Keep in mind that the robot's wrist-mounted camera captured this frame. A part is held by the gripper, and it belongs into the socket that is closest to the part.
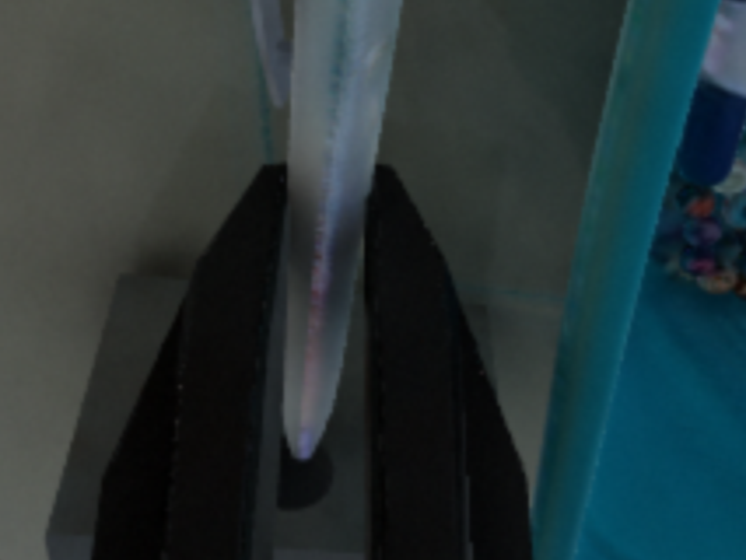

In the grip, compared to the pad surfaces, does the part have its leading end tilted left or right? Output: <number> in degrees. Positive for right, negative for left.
-4
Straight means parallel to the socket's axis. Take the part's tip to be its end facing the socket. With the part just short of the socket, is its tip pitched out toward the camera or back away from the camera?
Back away from the camera
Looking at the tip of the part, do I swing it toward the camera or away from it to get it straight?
Toward
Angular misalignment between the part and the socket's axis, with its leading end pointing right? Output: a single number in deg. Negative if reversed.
1
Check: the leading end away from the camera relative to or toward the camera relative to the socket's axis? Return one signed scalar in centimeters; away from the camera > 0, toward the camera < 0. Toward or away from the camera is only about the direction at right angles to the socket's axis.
0.3
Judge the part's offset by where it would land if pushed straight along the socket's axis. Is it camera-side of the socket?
No.
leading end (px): (301, 451)
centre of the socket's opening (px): (290, 471)
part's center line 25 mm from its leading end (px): (310, 370)
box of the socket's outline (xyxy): [247, 435, 334, 510]
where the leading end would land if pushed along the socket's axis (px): (300, 459)
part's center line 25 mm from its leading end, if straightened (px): (313, 357)
